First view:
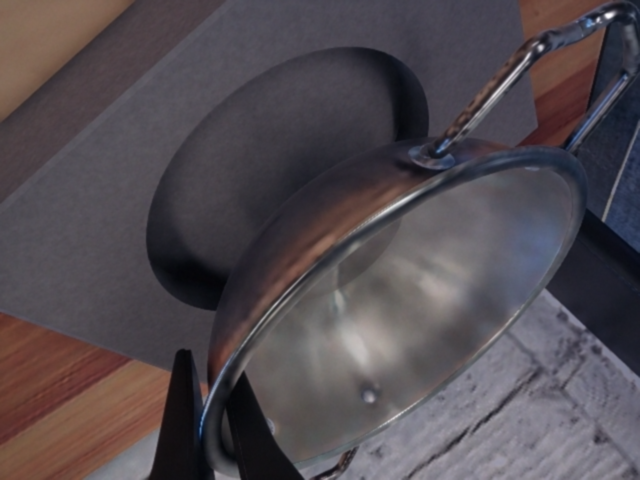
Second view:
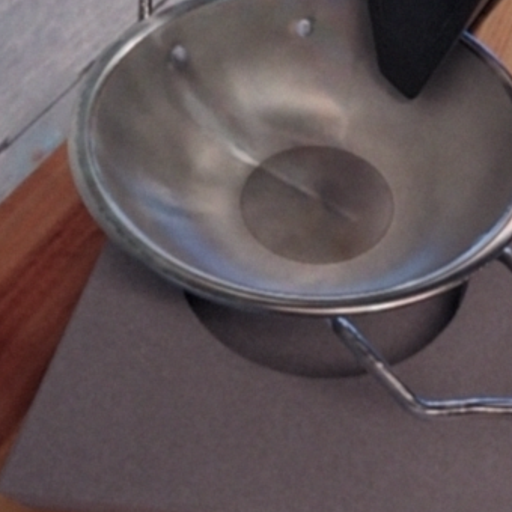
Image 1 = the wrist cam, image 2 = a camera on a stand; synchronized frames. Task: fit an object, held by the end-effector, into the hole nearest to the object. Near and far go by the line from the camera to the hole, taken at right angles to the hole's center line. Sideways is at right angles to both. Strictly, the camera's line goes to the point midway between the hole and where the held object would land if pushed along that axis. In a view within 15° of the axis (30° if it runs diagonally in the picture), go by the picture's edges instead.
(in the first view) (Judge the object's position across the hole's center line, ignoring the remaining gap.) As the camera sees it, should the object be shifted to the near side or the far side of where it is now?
the near side

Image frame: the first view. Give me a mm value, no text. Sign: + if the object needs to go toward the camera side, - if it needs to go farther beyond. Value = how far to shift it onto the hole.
3.9

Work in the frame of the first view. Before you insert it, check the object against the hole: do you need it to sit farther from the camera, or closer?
Closer
